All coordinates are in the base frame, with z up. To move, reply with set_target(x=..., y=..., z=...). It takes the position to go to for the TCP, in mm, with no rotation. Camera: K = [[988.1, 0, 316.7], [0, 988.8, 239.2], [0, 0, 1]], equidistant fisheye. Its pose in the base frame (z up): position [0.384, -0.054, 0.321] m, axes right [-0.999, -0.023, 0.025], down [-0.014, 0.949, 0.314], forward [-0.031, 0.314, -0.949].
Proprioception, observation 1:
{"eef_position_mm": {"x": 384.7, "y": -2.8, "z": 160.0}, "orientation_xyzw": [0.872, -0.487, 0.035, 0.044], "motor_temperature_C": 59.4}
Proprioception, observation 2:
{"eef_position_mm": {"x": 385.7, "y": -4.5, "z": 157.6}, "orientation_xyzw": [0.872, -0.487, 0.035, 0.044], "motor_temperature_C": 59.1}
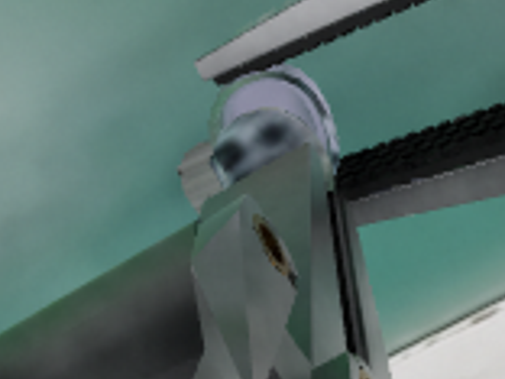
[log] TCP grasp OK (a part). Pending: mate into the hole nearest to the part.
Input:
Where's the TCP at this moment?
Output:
{"x": 385.7, "y": -4.5, "z": 157.6}
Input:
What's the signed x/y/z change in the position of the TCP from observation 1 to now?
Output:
{"x": 1.0, "y": -1.7, "z": -2.4}
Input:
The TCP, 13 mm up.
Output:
set_target(x=385.7, y=-4.5, z=170.6)
